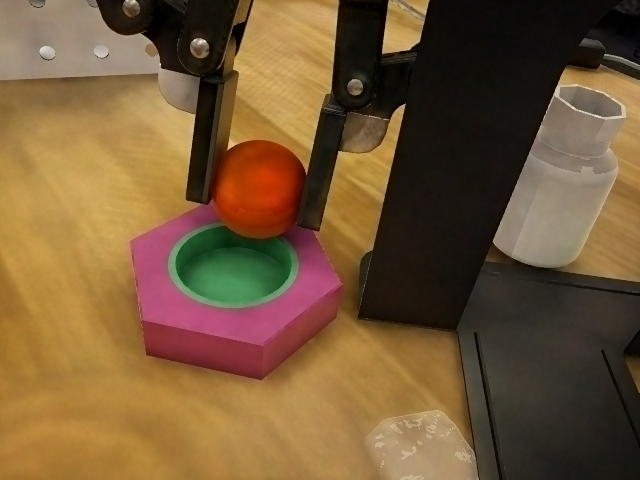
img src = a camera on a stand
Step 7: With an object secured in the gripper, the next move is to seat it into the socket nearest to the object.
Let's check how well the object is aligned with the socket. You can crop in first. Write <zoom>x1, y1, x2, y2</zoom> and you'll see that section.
<zoom>60, 70, 360, 370</zoom>
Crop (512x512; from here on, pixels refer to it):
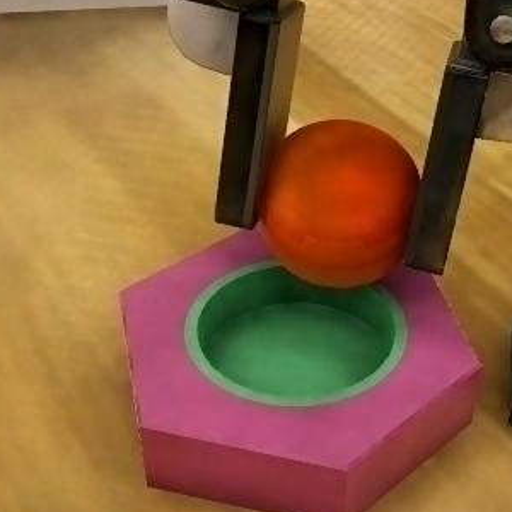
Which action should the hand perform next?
Swing the object's top 2° right and 26° farther from the camera, pivoting on its leading end. Move the object 7.2 mm left and 18.3 mm closer to the camera. Then push it straight in.
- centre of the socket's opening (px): (297, 325)
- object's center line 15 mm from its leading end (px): (340, 176)
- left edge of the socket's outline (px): (197, 323)
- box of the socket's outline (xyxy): [196, 265, 395, 396]
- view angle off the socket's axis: 48°
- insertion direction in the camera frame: [-0.11, 0.77, 0.63]
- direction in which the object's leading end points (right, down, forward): [-0.09, 0.41, 0.91]
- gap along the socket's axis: 11.1 mm
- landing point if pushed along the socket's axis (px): (338, 264)
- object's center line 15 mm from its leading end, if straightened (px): (344, 149)
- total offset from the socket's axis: 19.7 mm
